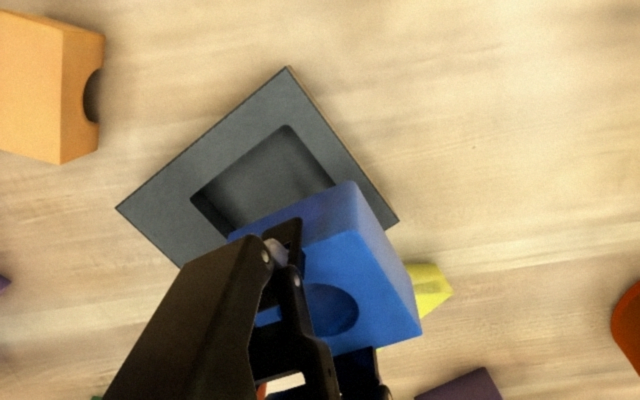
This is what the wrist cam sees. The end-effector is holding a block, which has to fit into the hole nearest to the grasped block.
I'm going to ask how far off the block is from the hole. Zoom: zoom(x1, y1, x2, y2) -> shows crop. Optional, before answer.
zoom(130, 20, 510, 400)
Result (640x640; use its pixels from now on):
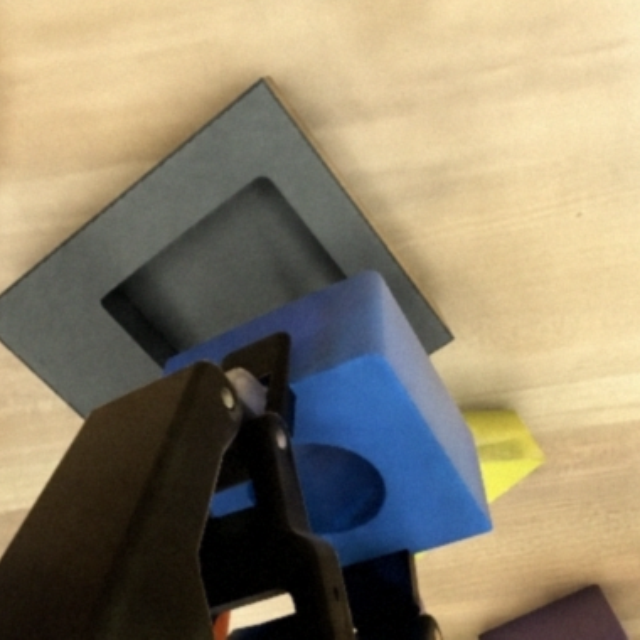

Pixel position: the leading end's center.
(322, 398)

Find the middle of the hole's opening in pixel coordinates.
(247, 319)

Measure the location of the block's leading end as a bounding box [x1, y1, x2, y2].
[161, 263, 474, 497]

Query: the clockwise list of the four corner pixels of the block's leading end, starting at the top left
(161, 359), (374, 263), (474, 434), (284, 497)

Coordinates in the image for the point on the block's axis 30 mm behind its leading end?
(318, 470)

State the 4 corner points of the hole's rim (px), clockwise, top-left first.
(95, 301), (263, 169), (394, 337), (234, 443)

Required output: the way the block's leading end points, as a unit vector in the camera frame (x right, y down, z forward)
[0.05, -0.55, 0.83]

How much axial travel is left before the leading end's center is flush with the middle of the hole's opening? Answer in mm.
35.0 mm

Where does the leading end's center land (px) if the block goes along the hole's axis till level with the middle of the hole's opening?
(320, 350)

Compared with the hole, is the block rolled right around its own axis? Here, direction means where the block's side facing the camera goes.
Yes

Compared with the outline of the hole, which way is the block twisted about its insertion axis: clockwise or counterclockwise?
It's twisted clockwise.

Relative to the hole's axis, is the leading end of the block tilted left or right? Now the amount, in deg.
Right, 2°

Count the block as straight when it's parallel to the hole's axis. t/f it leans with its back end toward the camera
false

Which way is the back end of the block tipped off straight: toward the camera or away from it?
The back end is tipped away from the camera.

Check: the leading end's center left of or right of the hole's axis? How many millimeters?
Right, 28.9 mm

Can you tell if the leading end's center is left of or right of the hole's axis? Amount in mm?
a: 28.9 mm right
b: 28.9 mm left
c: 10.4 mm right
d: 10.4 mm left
a

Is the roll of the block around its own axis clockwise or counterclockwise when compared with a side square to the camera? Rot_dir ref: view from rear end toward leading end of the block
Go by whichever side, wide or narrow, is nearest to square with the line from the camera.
Counterclockwise

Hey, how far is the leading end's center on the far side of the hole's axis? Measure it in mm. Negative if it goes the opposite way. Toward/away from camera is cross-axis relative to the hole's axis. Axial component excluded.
10.2
